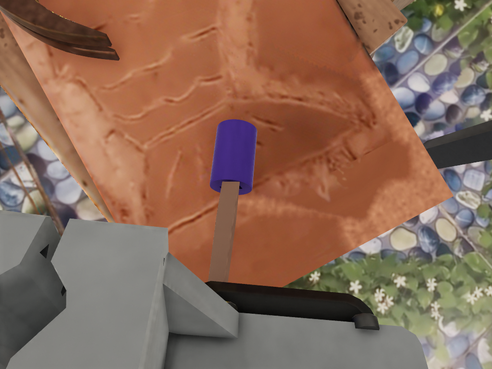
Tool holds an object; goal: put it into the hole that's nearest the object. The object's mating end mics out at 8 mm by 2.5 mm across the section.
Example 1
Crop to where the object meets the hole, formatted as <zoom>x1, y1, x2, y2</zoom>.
<zoom>160, 150, 280, 270</zoom>
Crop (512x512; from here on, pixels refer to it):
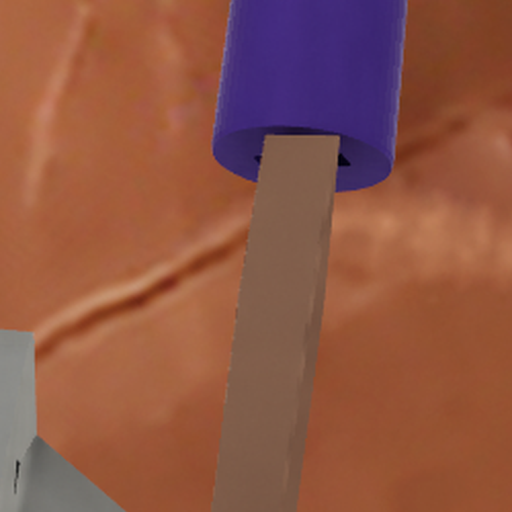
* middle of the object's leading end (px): [302, 136]
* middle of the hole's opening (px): [302, 161]
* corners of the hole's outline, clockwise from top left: [251, 156], [339, 151], [352, 165], [266, 170]
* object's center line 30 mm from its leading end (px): [259, 463]
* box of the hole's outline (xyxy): [251, 151, 352, 170]
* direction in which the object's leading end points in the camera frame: [0.12, -0.97, 0.20]
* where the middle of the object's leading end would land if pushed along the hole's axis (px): [302, 129]
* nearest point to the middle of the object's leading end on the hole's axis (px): [301, 167]
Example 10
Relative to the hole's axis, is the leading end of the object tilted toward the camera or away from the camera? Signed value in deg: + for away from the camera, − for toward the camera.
-10
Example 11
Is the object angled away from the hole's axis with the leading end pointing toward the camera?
yes
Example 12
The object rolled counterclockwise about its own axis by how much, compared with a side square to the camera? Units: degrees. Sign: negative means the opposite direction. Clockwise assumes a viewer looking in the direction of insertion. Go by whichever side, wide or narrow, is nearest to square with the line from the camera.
31
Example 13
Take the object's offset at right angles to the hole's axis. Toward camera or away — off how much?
8 mm toward the camera.
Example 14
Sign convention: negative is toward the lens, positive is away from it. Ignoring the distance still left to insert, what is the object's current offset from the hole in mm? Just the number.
-8
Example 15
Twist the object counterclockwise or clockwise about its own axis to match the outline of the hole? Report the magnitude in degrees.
clockwise, 6°
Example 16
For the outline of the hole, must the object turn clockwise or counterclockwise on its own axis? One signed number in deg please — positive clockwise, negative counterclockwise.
6
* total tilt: 10°
